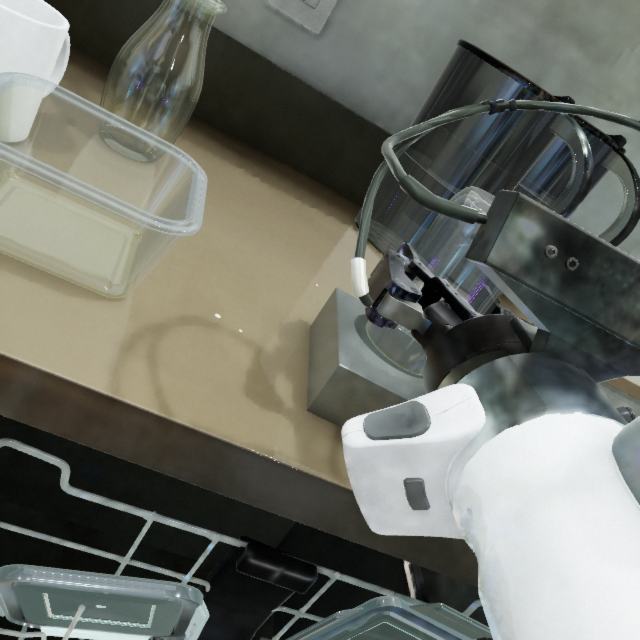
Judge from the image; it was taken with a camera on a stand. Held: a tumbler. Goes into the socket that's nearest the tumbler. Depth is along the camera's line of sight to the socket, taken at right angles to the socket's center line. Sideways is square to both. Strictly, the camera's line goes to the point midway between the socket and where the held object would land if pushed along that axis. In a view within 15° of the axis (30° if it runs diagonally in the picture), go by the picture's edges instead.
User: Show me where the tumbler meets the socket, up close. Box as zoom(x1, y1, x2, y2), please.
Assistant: zoom(300, 260, 490, 450)
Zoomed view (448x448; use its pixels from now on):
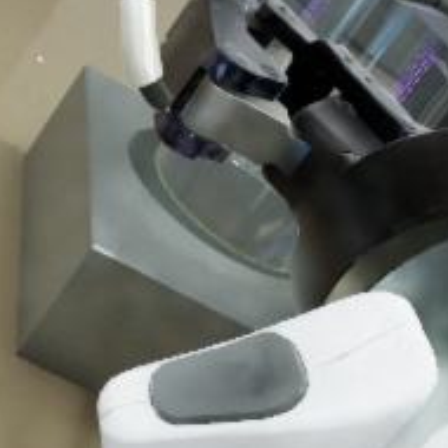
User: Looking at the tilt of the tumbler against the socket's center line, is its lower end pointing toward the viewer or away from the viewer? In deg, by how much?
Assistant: Away, 1 deg
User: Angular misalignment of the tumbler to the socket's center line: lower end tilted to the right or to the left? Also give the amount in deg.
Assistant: 0 deg
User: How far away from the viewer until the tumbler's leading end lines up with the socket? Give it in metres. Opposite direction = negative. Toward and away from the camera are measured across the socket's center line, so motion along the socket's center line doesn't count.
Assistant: 0.0026
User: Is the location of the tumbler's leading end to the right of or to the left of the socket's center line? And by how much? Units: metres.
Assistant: Right, 0.0049 m
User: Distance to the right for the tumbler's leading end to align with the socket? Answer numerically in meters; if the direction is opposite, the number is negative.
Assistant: -0.0049
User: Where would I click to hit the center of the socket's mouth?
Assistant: (223,201)
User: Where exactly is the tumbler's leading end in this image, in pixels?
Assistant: (238,207)
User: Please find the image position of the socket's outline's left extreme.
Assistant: (132,134)
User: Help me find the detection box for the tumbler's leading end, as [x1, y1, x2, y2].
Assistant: [153, 143, 321, 276]
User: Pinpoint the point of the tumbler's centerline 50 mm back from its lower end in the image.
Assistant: (328,85)
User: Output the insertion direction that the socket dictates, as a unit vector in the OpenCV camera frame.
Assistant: [-0.51, 0.76, 0.40]
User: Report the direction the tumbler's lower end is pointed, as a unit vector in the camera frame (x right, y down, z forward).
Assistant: [-0.50, 0.76, 0.41]
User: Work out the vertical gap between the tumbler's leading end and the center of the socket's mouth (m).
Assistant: 0.0023 m
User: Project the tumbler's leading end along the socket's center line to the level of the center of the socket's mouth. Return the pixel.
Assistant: (234,212)
